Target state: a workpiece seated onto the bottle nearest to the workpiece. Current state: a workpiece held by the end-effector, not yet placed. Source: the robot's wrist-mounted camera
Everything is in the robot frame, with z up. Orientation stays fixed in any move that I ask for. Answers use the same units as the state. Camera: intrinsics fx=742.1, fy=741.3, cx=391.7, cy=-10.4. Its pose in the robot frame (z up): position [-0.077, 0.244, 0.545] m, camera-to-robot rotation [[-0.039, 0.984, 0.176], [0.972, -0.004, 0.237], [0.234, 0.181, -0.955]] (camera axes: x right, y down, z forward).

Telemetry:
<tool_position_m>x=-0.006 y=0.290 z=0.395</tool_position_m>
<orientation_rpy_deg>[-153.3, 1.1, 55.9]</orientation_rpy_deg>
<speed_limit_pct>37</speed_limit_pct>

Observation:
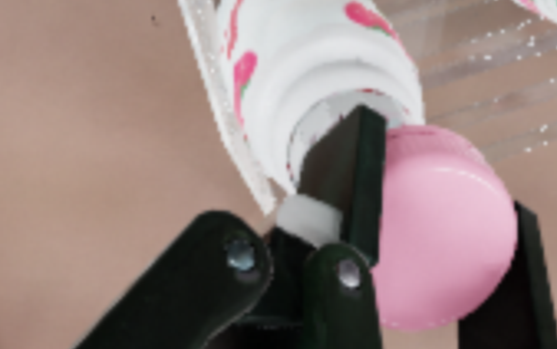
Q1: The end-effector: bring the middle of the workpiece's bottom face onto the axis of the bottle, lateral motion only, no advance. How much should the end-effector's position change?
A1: x=-0.001 y=-0.006 z=0.000
